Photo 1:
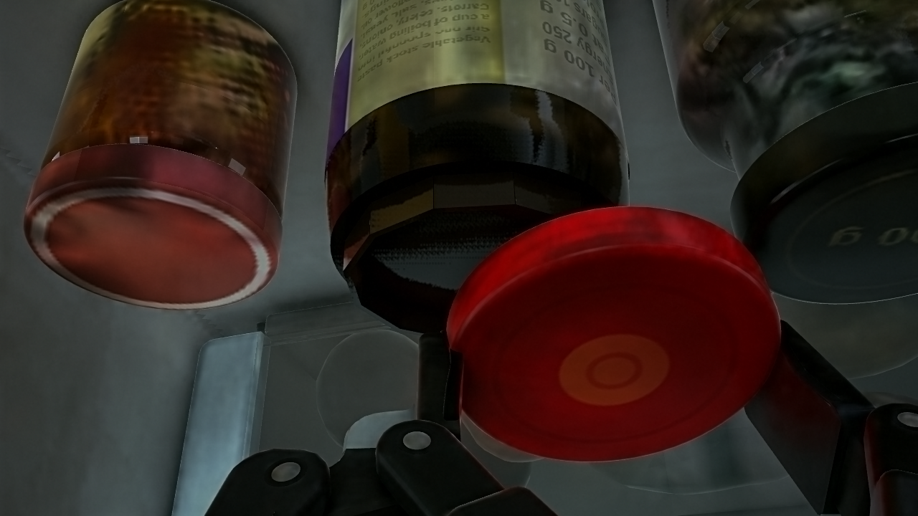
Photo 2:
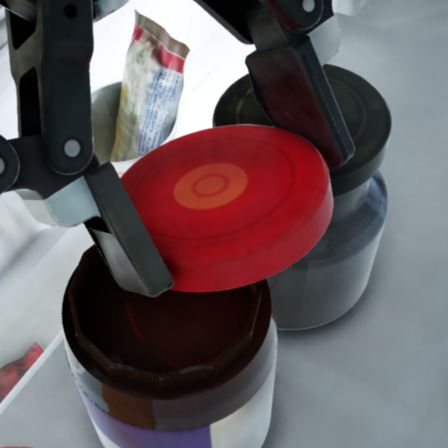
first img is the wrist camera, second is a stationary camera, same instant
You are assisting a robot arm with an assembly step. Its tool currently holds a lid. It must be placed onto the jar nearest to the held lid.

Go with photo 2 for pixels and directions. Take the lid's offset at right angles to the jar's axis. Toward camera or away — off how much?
17.0 mm away from the camera.

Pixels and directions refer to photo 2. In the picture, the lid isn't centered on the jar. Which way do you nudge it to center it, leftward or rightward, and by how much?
Leftward, 18.1 mm

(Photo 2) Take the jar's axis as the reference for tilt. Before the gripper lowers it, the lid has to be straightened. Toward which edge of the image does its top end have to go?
Right

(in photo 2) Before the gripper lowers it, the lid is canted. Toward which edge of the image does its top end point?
Left

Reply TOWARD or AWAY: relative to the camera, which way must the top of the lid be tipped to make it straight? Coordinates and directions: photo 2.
TOWARD

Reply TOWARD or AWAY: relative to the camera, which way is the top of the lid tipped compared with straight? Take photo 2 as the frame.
AWAY

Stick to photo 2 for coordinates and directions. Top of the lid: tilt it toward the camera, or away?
Toward
